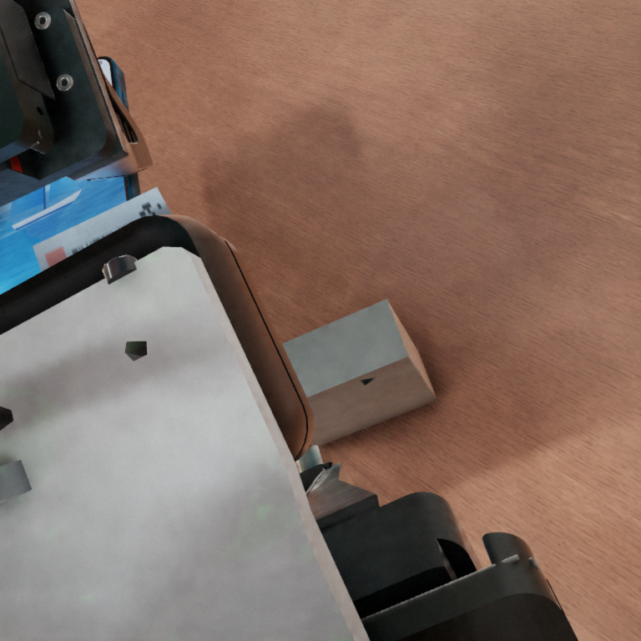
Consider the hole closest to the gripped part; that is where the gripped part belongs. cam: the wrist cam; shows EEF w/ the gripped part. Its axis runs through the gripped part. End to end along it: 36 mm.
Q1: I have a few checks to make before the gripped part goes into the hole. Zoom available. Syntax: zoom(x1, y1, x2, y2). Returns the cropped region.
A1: zoom(240, 360, 390, 510)
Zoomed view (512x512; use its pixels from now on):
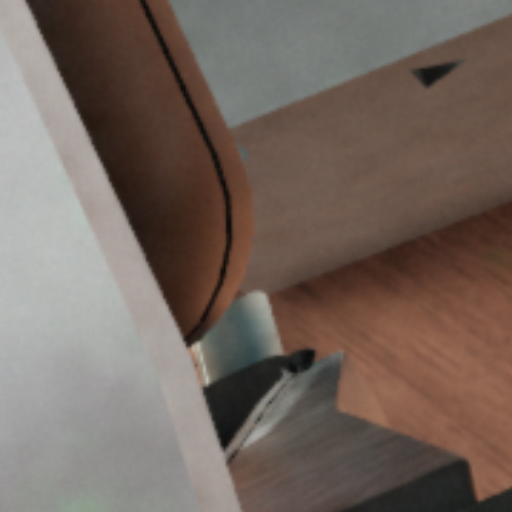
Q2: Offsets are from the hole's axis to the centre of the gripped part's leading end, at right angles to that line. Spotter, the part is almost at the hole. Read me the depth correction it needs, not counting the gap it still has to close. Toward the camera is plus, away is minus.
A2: -2.3 mm
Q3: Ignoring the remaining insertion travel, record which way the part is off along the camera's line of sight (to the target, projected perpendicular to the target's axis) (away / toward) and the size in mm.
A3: Toward, 2.3 mm
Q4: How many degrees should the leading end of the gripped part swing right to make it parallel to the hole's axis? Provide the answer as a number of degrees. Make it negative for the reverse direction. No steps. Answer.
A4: 0
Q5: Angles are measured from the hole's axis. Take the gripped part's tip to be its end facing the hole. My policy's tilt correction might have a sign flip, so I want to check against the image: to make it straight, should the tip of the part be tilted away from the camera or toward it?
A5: The tip should be tilted toward the camera.
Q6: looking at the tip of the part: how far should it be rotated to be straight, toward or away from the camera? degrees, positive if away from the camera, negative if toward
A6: -13°
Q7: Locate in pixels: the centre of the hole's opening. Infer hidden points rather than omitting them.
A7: (191, 170)
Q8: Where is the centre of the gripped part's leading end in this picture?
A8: (226, 309)
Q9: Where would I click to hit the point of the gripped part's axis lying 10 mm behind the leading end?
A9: (251, 401)
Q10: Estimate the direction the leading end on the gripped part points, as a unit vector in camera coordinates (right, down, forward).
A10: [-0.25, -0.72, 0.65]
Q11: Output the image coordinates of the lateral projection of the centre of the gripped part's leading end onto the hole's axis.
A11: (231, 315)
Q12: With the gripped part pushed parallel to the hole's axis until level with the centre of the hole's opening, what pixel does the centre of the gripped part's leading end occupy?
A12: (186, 163)
